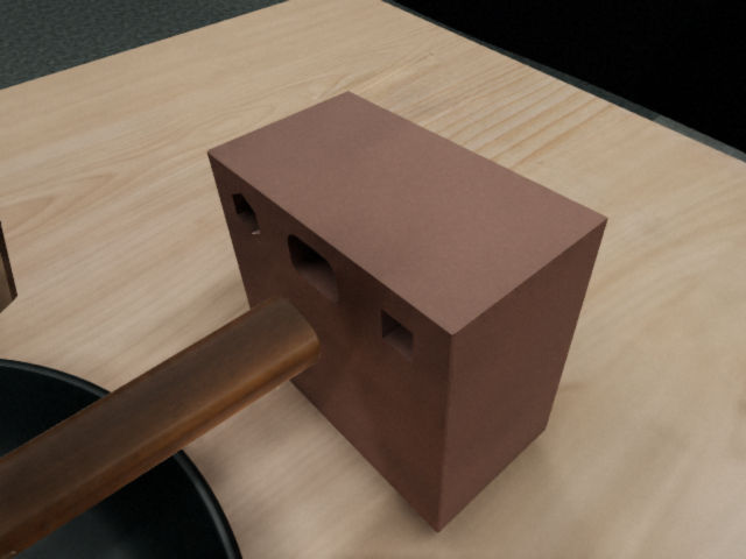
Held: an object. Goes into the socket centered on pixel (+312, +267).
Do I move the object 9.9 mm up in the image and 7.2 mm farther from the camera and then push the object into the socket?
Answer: No. Turn the object 17° counterclockwise, as seen from its back end. Then make that move, and slide it straight in.
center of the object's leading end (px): (302, 324)
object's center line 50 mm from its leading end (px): (77, 464)
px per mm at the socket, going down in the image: 4.2
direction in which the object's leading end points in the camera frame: [0.75, -0.47, 0.46]
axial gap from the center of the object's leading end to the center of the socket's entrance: 11.9 mm
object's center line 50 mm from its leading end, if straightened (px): (78, 466)
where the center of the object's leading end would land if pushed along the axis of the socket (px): (344, 297)
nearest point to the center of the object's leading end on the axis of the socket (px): (271, 291)
